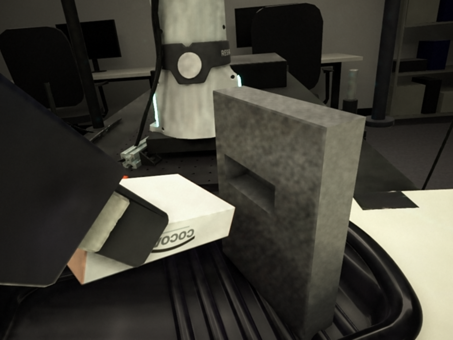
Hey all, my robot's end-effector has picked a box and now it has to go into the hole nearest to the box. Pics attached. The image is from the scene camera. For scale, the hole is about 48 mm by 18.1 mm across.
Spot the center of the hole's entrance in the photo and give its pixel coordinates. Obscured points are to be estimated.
(247, 182)
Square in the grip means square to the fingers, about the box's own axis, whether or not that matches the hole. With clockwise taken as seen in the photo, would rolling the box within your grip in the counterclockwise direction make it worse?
No
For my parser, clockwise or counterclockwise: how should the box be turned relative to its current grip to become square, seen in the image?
counterclockwise
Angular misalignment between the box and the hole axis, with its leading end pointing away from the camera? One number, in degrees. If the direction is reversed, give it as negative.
22.9
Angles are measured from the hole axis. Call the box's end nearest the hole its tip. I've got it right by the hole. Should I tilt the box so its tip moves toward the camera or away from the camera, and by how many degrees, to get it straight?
Tip toward the camera, 22.9°
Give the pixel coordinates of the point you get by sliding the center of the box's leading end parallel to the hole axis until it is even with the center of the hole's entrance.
(239, 189)
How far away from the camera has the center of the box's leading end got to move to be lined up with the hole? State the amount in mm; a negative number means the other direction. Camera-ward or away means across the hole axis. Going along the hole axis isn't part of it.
-11.2
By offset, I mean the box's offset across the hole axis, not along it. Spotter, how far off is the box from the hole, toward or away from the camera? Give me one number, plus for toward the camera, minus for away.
-11.2 mm
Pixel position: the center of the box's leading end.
(201, 202)
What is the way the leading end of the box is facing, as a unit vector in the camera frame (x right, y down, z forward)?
[0.67, -0.06, 0.74]
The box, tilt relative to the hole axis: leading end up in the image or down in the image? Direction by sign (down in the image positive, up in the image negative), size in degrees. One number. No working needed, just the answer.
5.9
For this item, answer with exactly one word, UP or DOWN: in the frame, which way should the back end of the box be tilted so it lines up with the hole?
DOWN
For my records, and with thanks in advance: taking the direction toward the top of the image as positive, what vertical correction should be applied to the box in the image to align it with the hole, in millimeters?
+2.5 mm
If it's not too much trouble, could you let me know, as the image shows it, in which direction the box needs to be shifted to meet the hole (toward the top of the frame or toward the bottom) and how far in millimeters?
Toward the top of the frame, 2.5 mm
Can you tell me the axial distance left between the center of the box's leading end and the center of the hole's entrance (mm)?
24.7 mm
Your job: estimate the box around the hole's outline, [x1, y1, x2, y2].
[224, 153, 275, 217]
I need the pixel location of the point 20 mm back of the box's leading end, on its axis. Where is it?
(172, 208)
